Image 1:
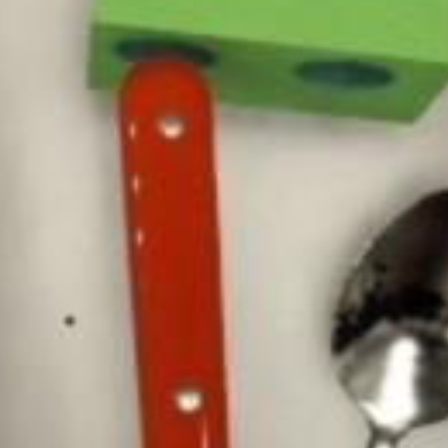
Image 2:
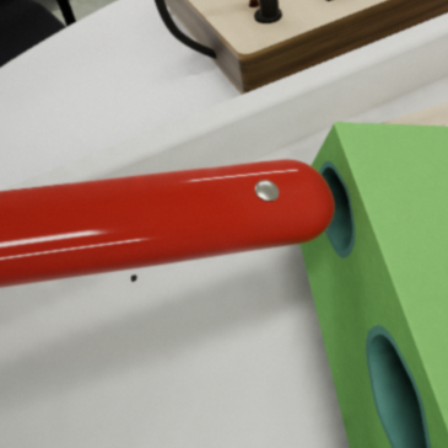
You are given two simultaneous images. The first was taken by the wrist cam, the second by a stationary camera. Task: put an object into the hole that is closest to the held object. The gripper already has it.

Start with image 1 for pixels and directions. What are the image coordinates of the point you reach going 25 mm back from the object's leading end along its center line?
(168, 176)
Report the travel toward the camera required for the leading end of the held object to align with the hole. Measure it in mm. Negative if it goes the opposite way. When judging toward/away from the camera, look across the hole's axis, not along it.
-3.8
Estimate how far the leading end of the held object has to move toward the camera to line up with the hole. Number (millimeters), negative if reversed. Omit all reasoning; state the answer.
-3.8
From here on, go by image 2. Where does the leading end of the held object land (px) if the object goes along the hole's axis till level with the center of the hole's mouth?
(339, 194)
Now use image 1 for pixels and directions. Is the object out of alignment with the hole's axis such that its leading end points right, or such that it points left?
left
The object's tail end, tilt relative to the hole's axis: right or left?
right
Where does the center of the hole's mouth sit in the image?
(165, 54)
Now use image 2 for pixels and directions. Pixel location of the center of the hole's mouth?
(334, 207)
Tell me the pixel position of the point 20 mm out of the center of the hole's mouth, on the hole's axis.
(249, 209)
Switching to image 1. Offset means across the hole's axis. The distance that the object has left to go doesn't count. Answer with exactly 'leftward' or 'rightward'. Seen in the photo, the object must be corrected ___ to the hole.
rightward
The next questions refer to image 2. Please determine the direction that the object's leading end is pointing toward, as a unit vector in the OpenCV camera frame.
[0.93, -0.06, 0.37]
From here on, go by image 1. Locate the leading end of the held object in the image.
(161, 57)
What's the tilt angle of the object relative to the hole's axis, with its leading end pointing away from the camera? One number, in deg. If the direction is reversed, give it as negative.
1
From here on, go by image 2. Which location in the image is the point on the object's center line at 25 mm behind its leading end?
(220, 208)
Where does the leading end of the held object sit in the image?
(329, 194)
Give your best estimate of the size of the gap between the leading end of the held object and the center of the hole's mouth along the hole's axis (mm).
2.5
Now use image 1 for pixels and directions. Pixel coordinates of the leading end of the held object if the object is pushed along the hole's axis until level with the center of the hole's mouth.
(162, 46)
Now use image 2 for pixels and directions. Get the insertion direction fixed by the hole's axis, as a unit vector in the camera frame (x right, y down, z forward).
[0.96, 0.02, 0.27]
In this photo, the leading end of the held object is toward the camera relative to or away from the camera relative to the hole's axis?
toward
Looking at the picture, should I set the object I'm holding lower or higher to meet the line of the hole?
lower
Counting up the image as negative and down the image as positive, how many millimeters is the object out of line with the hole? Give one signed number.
-2.8 mm
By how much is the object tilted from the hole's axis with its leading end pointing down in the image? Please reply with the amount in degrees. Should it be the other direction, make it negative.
-6
